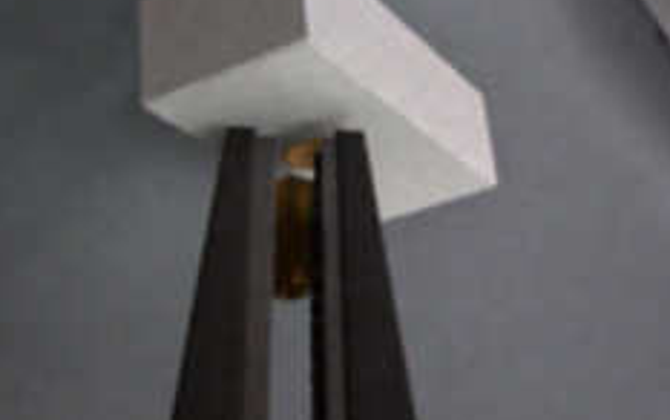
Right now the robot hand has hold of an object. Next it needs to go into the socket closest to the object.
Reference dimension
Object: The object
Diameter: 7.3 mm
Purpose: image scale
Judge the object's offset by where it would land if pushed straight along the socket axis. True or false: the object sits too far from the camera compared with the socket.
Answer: True
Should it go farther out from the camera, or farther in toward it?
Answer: Farther in toward the camera, 2.8 mm.
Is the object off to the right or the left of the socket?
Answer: It's off to the left.
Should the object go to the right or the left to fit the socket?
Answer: It should go to the right.
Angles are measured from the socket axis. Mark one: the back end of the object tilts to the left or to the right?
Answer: left
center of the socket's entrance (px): [321, 154]
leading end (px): [294, 183]
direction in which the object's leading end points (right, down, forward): [0.05, -0.89, 0.44]
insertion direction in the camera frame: [-0.08, -0.91, 0.41]
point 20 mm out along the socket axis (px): [332, 269]
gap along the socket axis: 3.5 mm
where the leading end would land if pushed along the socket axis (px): [293, 164]
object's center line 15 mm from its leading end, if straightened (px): [302, 269]
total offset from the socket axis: 5.5 mm
